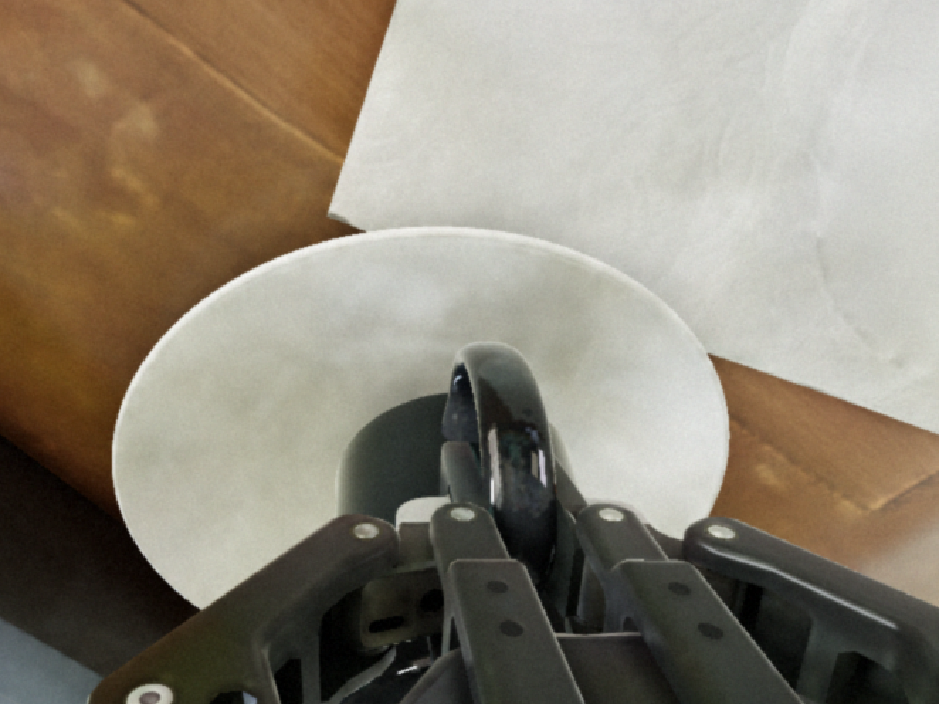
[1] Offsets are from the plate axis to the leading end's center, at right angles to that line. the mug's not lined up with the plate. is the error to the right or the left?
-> to the right
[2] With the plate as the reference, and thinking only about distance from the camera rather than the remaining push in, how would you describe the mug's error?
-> Closer to the camera than the target
